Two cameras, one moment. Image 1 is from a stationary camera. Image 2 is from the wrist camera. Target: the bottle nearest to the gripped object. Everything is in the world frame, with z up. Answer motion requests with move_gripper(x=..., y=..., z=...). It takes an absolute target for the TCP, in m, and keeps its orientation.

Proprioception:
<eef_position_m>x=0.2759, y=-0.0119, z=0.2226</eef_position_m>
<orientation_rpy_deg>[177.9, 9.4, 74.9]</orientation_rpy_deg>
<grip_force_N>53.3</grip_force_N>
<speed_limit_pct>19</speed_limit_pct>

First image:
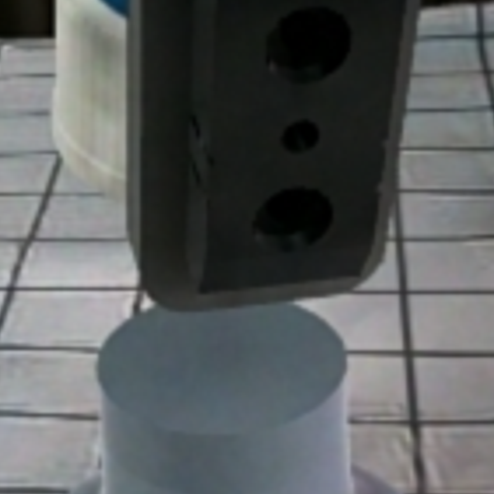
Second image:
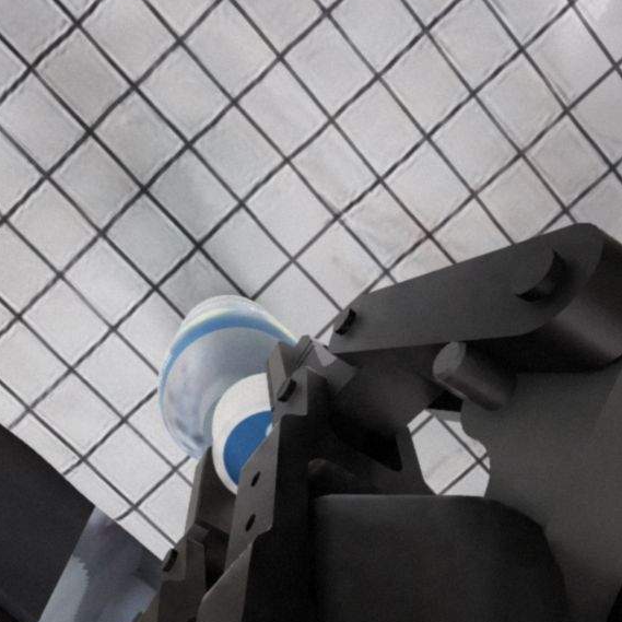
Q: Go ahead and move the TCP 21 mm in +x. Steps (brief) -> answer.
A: Now at x=0.2759, y=-0.0119, z=0.2226
Move by x=0.0210, y=0.0000, z=0.0000
x: 0.2759 + 0.0210 = 0.2969
y: -0.0119 + 0.0000 = -0.0119
z: 0.2226 + 0.0000 = 0.2226
=> move_gripper(x=0.2969, y=-0.0119, z=0.2226)
